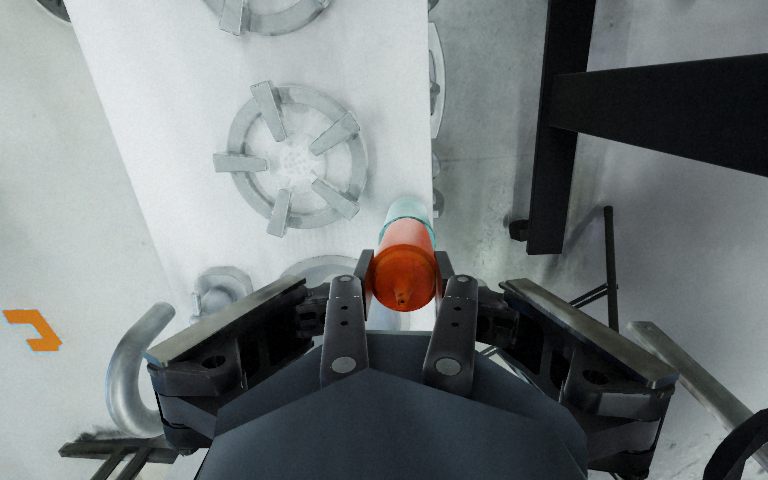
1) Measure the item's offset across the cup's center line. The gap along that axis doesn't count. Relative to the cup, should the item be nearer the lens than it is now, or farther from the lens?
Farther
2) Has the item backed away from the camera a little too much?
No
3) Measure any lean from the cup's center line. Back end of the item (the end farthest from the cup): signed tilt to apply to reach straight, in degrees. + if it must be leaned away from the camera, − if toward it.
11°
